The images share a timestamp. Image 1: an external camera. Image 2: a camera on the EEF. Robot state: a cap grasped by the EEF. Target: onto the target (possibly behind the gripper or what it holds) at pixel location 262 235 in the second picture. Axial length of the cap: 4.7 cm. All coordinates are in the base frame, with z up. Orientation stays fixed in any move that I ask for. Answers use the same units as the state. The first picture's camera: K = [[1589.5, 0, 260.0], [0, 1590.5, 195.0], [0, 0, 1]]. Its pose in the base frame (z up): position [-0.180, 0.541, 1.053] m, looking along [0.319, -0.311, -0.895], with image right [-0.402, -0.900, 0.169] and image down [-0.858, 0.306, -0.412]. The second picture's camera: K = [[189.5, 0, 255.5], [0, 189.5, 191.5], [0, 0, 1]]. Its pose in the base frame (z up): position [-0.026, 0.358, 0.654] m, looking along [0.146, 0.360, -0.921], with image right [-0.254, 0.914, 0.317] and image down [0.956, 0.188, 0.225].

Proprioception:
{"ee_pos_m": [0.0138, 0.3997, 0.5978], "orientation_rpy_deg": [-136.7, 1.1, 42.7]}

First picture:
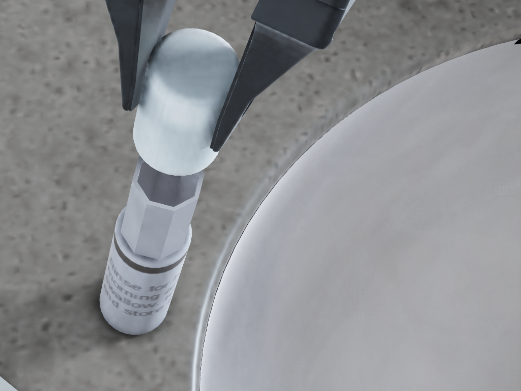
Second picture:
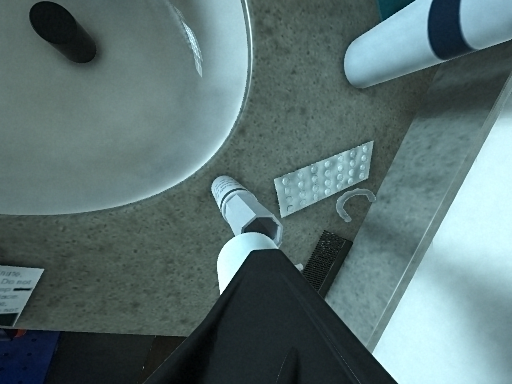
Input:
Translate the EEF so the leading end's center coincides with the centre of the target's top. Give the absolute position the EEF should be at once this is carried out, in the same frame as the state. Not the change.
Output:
[0.0033, 0.4063, 0.5934]
